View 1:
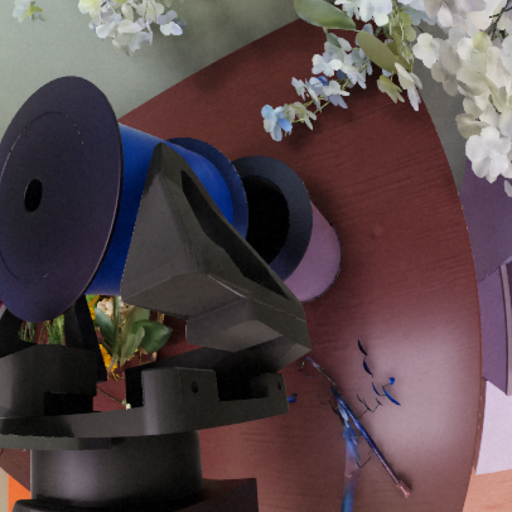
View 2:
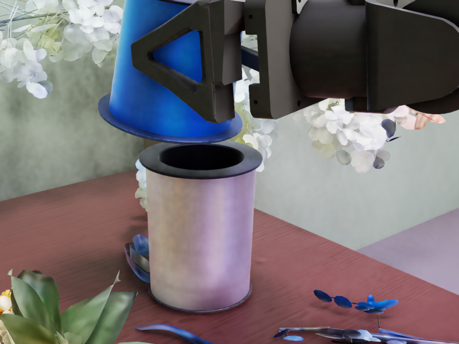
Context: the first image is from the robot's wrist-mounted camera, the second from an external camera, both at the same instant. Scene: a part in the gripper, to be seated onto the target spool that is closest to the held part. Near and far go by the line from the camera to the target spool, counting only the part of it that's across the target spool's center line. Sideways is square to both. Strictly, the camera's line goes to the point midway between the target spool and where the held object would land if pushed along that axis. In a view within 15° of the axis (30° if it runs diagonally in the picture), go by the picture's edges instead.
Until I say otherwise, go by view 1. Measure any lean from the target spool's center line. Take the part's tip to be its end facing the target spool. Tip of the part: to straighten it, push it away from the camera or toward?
Toward

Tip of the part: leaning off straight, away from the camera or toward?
Away

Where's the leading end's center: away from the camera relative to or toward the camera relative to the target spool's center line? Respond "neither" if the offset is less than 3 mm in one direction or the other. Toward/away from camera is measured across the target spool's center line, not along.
Away

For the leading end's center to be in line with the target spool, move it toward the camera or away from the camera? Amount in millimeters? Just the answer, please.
Toward, 22.2 mm

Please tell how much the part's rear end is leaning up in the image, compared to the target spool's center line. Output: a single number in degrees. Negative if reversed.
-6

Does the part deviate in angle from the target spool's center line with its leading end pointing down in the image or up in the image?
Up
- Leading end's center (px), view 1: (168, 222)
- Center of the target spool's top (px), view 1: (242, 224)
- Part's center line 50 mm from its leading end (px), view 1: (101, 208)
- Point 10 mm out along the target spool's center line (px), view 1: (233, 219)
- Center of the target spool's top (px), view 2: (201, 155)
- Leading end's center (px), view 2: (170, 115)
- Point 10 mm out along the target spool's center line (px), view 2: (201, 142)
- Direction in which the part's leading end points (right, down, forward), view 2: [-0.15, 0.90, 0.41]
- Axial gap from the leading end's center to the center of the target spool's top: 34.7 mm
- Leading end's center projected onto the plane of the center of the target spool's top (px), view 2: (171, 164)
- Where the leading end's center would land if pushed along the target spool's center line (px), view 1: (203, 236)

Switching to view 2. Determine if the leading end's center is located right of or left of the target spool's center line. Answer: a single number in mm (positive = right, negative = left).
-20.7

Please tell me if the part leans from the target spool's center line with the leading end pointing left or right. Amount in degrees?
Left, 8°

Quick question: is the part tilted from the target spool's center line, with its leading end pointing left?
Yes
